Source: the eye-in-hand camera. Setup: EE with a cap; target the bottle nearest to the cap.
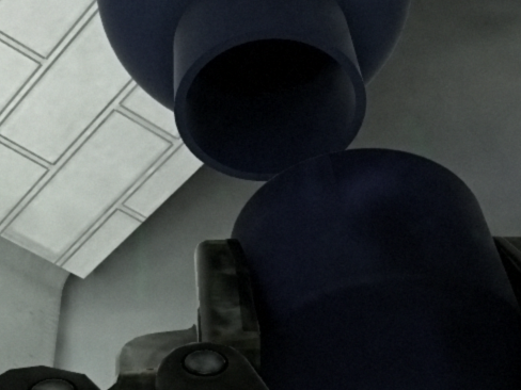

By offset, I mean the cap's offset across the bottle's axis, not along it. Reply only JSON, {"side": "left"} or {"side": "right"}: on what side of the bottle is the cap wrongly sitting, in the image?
{"side": "right"}

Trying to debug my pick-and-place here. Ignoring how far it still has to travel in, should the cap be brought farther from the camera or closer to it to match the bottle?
Closer

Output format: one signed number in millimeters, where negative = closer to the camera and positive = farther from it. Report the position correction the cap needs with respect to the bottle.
-8
